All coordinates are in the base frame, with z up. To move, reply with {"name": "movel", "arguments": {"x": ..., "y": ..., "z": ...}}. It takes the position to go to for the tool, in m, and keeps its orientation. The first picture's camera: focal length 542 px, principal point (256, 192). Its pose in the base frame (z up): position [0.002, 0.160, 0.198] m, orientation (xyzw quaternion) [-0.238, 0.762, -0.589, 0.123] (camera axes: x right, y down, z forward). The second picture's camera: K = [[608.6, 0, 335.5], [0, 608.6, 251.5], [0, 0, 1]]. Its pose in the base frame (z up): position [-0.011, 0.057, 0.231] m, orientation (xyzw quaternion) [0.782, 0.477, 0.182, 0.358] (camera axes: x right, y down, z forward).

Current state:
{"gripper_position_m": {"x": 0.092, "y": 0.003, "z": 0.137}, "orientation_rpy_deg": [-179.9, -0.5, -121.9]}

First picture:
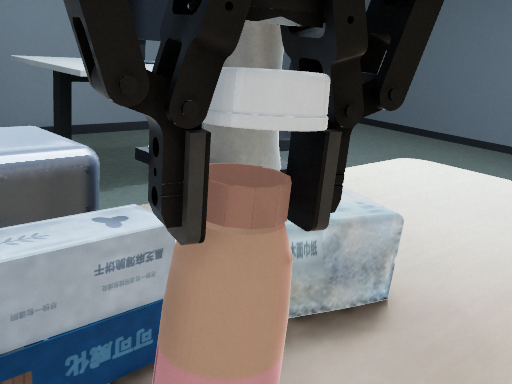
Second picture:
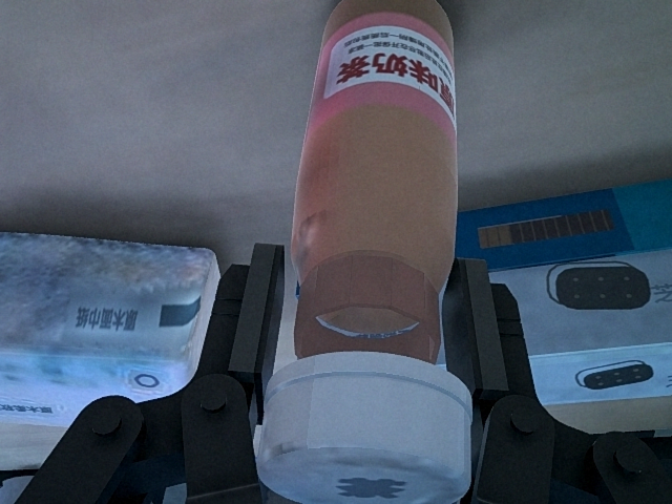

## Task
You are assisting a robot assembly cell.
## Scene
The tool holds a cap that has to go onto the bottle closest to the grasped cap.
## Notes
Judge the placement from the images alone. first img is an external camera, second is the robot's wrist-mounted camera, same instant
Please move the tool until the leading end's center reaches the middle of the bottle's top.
{"name": "movel", "arguments": {"x": 0.102, "y": -0.003, "z": 0.118}}
